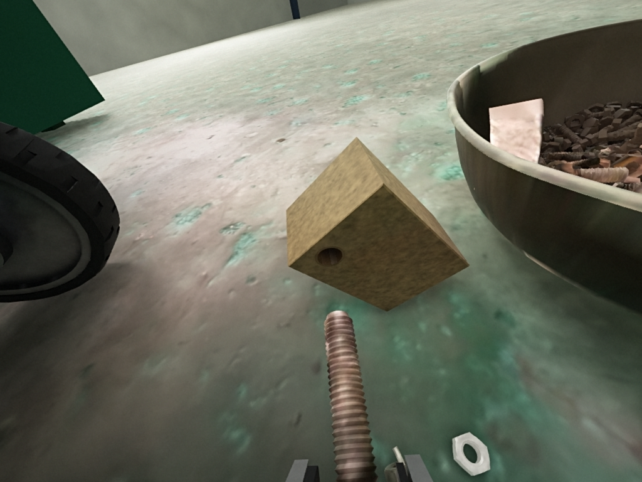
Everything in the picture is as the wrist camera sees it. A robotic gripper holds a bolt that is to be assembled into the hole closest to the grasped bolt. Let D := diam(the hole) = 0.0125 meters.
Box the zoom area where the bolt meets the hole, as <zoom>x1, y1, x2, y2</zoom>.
<zoom>220, 230, 460, 470</zoom>
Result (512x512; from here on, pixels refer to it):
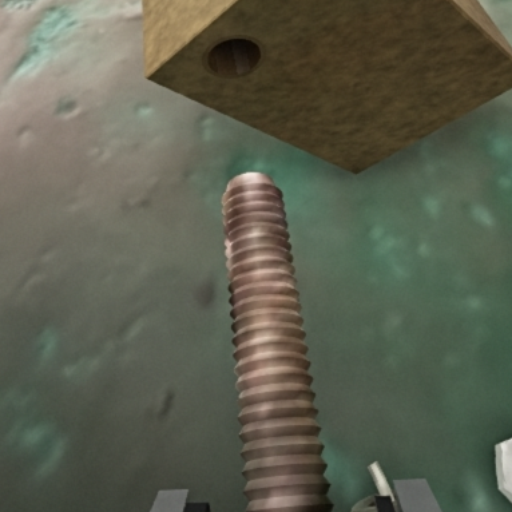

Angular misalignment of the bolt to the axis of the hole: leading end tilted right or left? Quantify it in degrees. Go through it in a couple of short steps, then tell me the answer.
Leading end at (250, 184)
30 mm back along its center line: (272, 366)
If it were straight, that would be at (284, 365)
The difference has a component of 11.8 px left
At about 6.57 px/mm, that's 11.8 / 6.57 = 1.8 mm
Its back end leans asin(1.8 / 30) = 3° that way, so its leading end points right
=> Right, 3°

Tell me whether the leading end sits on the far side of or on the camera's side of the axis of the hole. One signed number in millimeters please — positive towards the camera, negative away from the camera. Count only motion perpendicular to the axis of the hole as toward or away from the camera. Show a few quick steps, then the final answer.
Leading end at (250, 184), hole at (234, 57)
Gap along the axis ≈ 29.5 mm
Pushed straight in, it lands at (229, 68)
Its miss has a component of 10.2 px away from the camera
Scale that way ≈ 2.8 px/mm
Offset = 10.2 / 2.8 = 3.6 mm
=> -3.6

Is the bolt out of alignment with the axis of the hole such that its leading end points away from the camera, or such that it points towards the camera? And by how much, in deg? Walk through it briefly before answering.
Leading end at (250, 184)
30 mm back along its center line: (272, 366)
If it were straight, that would be at (284, 365)
The difference has a component of 0.6 px towards the camera
At about 1.48 px/mm, that's 0.6 / 1.48 = 0.4 mm
Its back end leans asin(0.4 / 30) = 1° that way, so its leading end points away from the camera
=> Away, 1°
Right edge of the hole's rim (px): (261, 52)
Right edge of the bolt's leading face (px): (275, 181)
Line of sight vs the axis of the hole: 49°
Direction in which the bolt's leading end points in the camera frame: [-0.06, -0.70, 0.71]
